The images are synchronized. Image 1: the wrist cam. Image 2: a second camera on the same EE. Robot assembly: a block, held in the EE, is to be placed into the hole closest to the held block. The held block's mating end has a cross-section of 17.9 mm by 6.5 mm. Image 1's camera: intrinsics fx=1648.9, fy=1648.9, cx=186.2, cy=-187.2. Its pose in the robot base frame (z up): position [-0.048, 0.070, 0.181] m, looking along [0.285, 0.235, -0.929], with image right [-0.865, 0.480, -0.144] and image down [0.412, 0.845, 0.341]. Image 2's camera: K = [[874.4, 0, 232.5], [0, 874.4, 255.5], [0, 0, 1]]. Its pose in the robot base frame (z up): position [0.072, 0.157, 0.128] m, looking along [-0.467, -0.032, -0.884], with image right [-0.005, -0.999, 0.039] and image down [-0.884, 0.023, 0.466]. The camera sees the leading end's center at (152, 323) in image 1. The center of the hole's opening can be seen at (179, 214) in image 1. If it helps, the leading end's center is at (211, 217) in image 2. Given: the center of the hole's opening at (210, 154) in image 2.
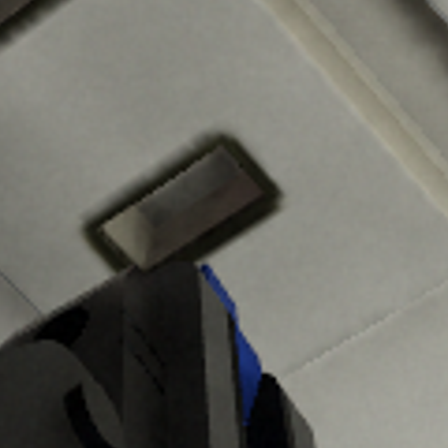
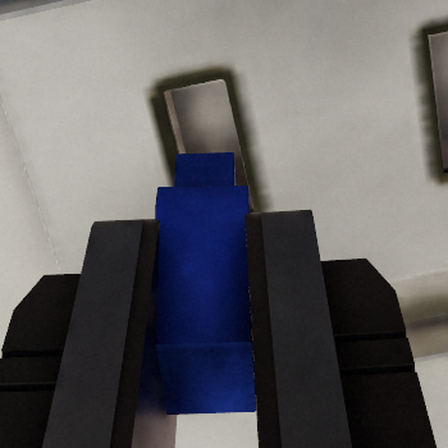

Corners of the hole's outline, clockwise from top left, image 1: (95, 228), (220, 147), (266, 199), (140, 278)
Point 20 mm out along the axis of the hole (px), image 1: (152, 319)
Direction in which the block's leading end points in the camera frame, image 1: [-0.03, -0.29, 0.96]
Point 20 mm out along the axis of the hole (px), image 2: (213, 216)
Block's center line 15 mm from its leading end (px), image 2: (209, 302)
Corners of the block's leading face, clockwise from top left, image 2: (176, 153), (233, 150), (242, 274), (191, 277)
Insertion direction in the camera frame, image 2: [-0.04, -0.47, 0.88]
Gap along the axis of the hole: 20 mm
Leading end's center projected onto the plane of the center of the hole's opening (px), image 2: (208, 154)
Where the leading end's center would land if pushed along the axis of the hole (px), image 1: (180, 215)
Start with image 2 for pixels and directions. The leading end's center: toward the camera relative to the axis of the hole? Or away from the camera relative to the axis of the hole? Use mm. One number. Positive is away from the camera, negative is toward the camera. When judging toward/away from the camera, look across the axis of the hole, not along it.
0
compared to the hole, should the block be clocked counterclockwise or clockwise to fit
counterclockwise
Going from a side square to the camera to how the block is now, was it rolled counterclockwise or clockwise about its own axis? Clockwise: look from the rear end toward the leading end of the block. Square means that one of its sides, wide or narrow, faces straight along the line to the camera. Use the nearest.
Counterclockwise
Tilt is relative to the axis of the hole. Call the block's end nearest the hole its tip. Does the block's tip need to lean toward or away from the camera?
It needs to lean away from the camera.
